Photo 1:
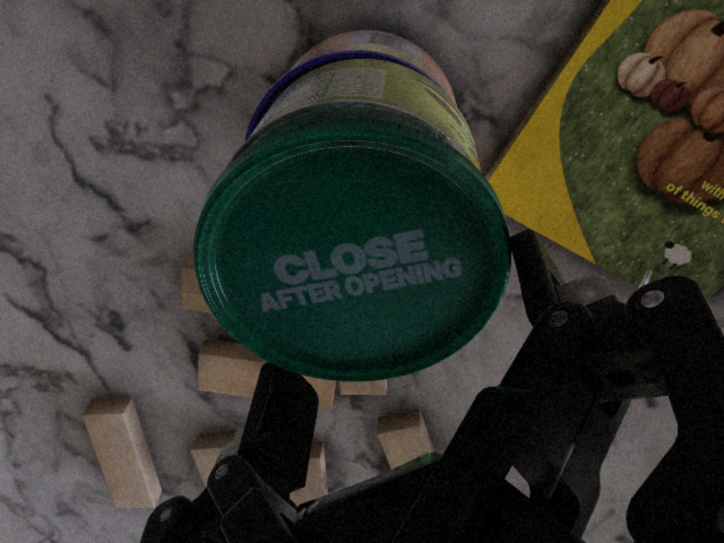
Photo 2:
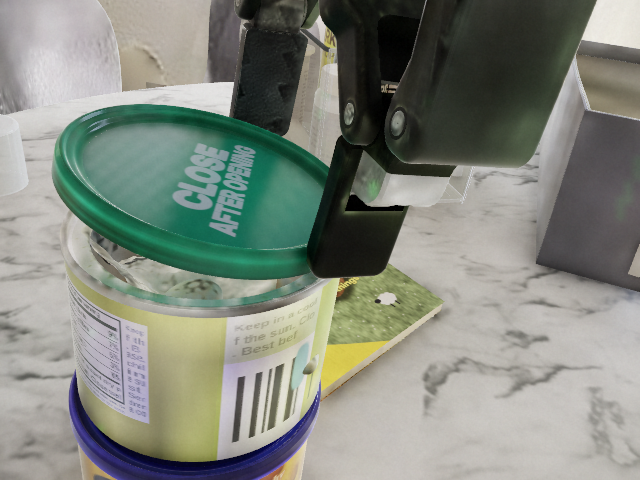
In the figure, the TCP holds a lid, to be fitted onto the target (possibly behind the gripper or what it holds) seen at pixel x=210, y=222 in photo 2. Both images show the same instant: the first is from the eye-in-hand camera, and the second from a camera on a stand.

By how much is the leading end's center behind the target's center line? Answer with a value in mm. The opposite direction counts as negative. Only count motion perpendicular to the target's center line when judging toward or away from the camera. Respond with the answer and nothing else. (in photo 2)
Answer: 1.3
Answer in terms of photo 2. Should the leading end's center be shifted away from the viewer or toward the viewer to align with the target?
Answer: Toward
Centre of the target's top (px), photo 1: (351, 244)
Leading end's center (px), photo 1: (352, 259)
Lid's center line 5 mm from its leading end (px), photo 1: (352, 270)
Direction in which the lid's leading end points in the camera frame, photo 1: [0.01, -0.62, 0.78]
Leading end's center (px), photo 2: (211, 189)
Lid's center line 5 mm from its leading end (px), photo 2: (215, 175)
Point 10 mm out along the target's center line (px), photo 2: (211, 193)
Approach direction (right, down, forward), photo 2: [-0.12, 0.85, 0.51]
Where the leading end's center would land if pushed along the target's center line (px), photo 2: (211, 220)
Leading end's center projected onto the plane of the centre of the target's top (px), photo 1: (355, 243)
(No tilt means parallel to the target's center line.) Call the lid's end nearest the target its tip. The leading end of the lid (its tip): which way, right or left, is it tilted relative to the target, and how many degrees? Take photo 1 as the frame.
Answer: Left, 5°
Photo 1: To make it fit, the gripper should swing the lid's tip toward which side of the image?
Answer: Right
